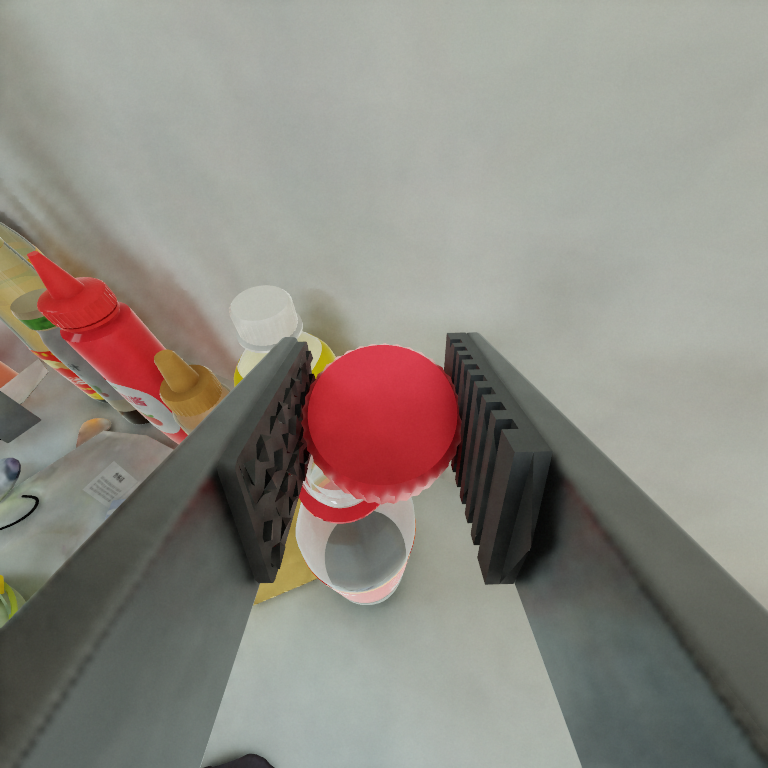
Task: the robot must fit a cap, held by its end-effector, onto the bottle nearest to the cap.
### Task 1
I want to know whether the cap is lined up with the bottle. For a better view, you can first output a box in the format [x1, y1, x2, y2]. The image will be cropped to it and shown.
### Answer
[250, 320, 520, 590]
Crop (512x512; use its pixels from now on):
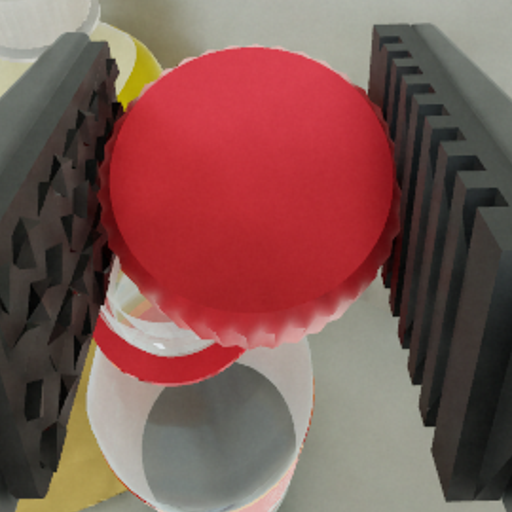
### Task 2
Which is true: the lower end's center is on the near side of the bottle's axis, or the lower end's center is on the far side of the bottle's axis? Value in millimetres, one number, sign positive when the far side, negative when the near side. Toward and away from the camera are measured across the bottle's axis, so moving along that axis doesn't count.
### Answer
-8.4
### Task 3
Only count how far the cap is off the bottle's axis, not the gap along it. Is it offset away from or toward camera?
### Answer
Toward
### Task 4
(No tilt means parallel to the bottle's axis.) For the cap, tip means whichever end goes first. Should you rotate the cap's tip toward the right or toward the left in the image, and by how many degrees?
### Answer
Toward the left, 3°
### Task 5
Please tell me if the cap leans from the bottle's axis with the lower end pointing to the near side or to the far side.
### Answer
far side
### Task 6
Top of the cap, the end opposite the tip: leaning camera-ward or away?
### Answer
Camera-ward
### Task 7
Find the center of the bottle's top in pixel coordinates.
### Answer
[167, 251]
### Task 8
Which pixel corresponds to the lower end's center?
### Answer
[253, 216]
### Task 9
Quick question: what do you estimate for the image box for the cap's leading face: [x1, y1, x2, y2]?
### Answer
[127, 104, 379, 350]
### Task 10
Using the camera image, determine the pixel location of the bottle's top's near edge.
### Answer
[176, 332]
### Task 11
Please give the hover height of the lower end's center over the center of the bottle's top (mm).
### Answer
22.8 mm
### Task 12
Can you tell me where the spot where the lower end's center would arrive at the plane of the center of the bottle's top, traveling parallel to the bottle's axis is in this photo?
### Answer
[253, 288]
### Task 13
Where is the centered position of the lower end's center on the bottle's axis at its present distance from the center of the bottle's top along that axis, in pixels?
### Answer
[146, 174]
